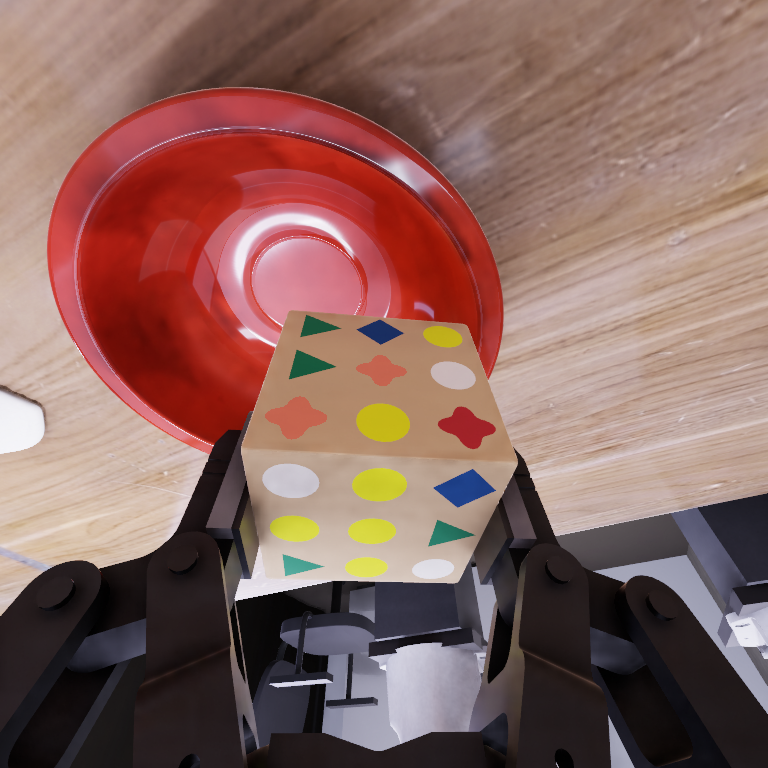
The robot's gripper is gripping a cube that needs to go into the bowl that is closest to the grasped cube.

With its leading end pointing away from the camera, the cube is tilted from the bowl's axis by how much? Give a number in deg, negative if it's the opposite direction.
3

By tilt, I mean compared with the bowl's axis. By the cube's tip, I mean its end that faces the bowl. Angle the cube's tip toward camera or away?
toward

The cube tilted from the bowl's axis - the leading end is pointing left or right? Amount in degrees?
0°
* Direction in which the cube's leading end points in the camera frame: [-0.02, -0.63, 0.77]
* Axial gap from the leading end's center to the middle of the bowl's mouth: 18.0 mm
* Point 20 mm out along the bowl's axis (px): [280, 388]

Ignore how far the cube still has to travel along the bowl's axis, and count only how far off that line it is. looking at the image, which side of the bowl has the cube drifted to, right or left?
right

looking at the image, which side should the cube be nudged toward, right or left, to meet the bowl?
left
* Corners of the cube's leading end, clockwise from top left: [288, 308], [467, 322], [434, 442], [295, 434]
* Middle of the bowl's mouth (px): [290, 353]
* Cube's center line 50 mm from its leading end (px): [372, 508]
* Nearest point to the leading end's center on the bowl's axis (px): [281, 384]
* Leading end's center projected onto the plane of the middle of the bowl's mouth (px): [372, 354]
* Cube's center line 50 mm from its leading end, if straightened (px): [369, 513]
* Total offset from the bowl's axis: 32.5 mm
